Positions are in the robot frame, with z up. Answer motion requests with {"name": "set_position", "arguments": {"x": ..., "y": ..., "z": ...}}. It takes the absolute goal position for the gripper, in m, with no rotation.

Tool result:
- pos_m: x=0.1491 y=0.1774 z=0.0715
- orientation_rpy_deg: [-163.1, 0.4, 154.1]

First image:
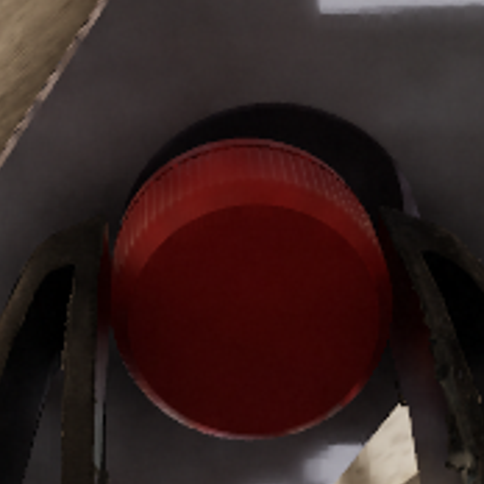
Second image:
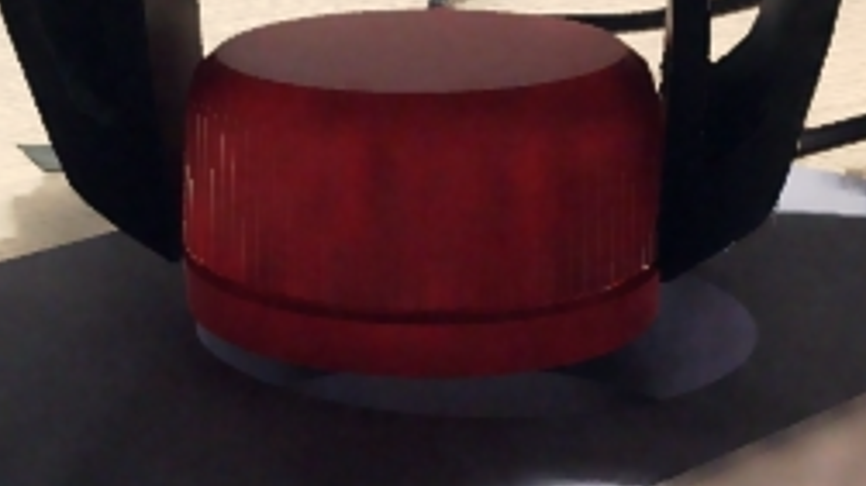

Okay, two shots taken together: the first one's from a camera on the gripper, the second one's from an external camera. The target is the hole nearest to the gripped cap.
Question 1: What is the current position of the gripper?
x=0.1491 y=0.1774 z=0.0715

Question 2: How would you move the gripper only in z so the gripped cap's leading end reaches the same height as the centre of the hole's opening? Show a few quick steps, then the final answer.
Now at x=0.1491 y=0.1774 z=0.0715
Move by x=0.0000 y=0.0000 z=-0.0015
x: 0.1491 + 0.0000 = 0.1491
y: 0.1774 + 0.0000 = 0.1774
z: 0.0715 - 0.0015 = 0.0700
=> {"name": "set_position", "arguments": {"x": 0.1491, "y": 0.1774, "z": 0.0700}}
